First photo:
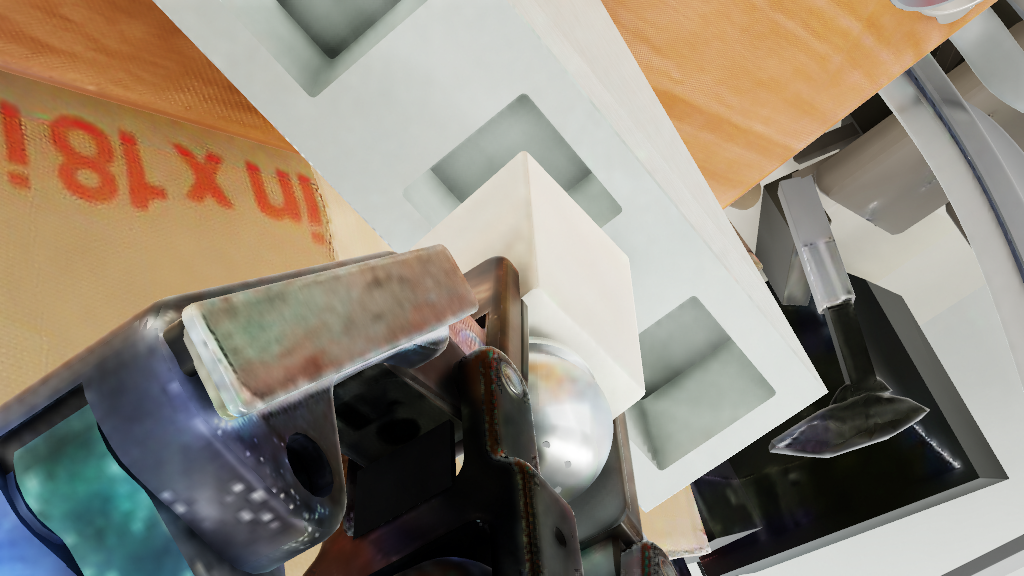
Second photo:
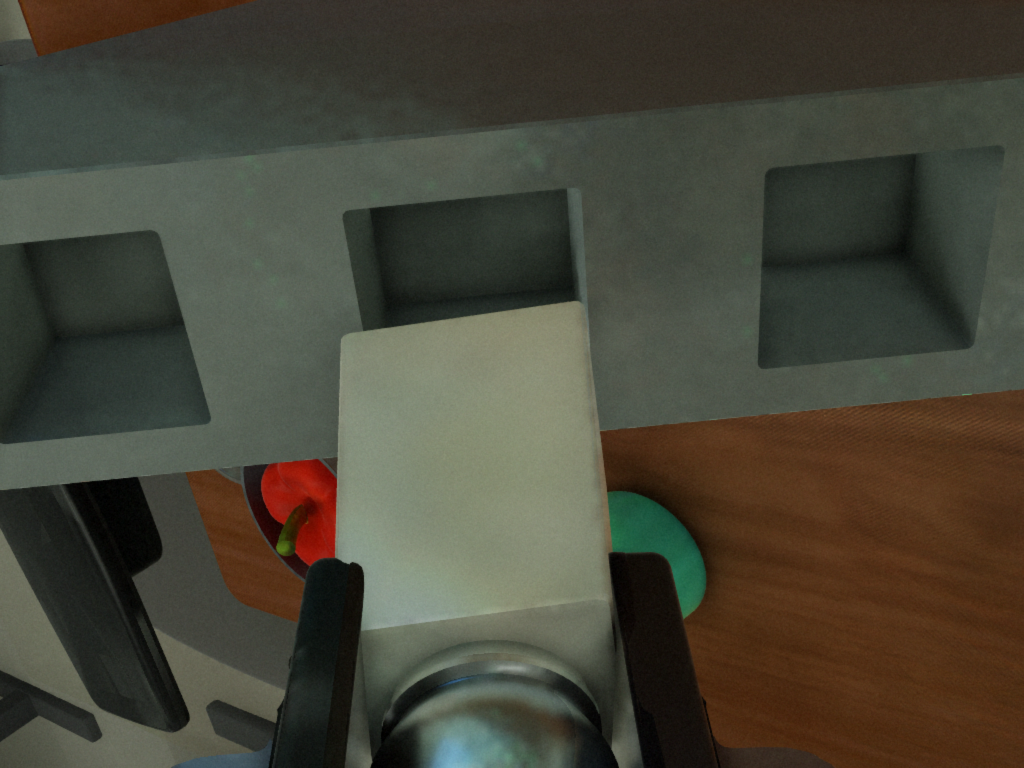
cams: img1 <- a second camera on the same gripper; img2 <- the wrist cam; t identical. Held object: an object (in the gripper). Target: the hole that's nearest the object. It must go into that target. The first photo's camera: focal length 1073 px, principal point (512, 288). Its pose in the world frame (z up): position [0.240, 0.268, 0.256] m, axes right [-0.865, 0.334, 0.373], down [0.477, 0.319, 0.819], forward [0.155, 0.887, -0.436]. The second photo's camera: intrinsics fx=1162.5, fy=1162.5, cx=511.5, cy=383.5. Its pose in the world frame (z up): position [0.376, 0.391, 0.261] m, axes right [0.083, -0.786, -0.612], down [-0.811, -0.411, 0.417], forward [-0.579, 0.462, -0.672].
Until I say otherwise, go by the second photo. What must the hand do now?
Twist the object 3.0 degrees clockwise, as seen from its rear end. Then slide it straight in.
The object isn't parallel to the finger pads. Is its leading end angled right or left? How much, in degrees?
0.4 degrees left
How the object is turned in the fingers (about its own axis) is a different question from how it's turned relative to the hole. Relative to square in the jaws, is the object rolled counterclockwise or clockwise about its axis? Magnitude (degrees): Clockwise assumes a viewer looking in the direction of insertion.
7.8 degrees counterclockwise
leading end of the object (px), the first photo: (518, 255)
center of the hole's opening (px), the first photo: (512, 201)
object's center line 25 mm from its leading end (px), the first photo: (522, 307)
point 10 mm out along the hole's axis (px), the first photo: (514, 216)
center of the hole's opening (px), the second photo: (473, 303)
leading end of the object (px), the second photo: (479, 415)
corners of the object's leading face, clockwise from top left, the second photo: (339, 332), (583, 297), (606, 490), (387, 520)
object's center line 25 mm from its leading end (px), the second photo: (483, 523)
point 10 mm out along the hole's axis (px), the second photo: (474, 333)
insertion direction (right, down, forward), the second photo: [-0.05, -0.55, 0.83]
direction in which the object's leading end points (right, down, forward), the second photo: [-0.04, -0.54, 0.84]
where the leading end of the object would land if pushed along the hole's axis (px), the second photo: (474, 304)
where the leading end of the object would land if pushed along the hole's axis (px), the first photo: (512, 200)
